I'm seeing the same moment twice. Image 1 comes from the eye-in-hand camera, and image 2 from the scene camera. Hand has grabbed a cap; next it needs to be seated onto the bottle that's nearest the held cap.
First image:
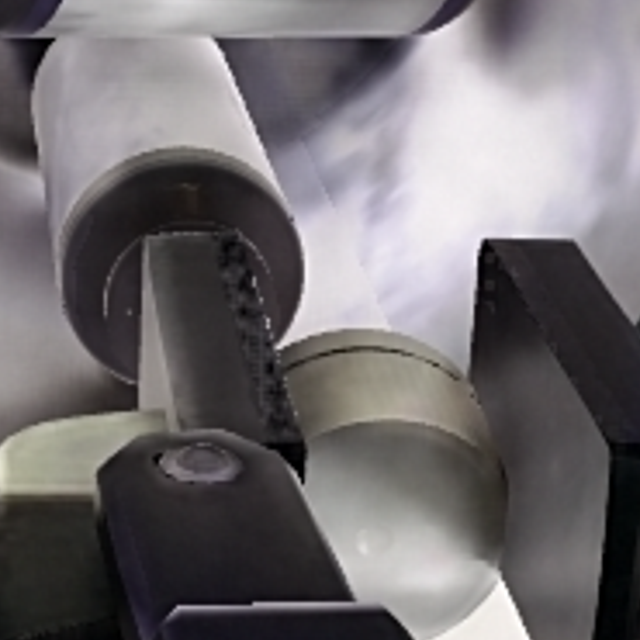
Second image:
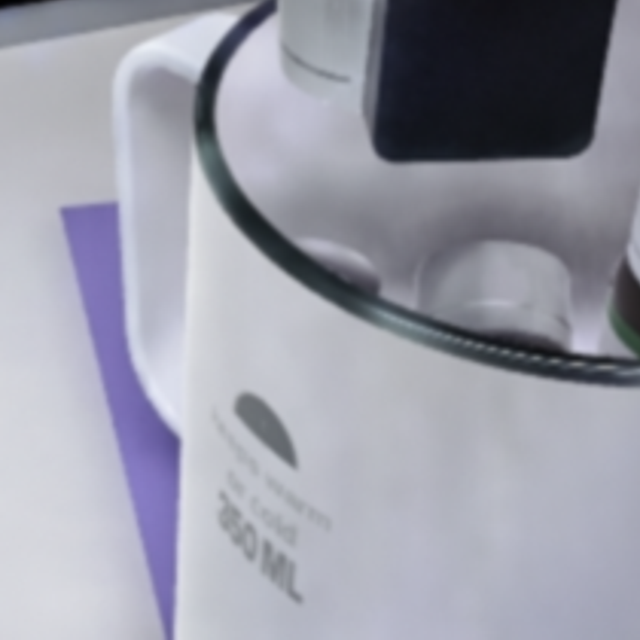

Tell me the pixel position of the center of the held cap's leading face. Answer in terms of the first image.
[346, 447]
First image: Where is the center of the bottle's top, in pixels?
[193, 318]
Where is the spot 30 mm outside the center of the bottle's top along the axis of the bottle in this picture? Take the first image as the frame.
[234, 464]
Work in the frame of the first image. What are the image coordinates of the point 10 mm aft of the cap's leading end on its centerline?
[367, 516]
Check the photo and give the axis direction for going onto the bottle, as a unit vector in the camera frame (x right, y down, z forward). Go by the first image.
[-0.05, -0.41, 0.91]
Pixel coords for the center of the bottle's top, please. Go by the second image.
[310, 280]
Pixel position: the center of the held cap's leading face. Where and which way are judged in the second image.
[384, 57]
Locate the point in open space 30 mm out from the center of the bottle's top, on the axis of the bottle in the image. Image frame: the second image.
[329, 61]
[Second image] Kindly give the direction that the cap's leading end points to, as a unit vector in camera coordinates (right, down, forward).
[0.07, 0.82, 0.56]
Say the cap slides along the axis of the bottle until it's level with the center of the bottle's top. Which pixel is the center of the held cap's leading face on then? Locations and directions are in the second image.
[356, 323]
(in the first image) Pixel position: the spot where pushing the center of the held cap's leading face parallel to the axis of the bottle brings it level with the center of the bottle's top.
[280, 276]
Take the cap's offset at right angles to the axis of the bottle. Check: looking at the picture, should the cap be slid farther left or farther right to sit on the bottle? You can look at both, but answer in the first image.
Farther left
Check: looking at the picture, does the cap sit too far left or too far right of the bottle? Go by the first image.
Too far right
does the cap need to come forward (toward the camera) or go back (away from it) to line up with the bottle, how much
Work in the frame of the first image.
back, 1 mm
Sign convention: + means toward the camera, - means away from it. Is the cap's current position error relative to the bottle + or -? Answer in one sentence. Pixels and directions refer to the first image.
The error is +.
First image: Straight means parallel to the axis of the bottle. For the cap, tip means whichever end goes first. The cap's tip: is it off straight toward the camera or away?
Toward, by 4°.
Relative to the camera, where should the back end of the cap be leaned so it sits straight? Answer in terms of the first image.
Toward the camera
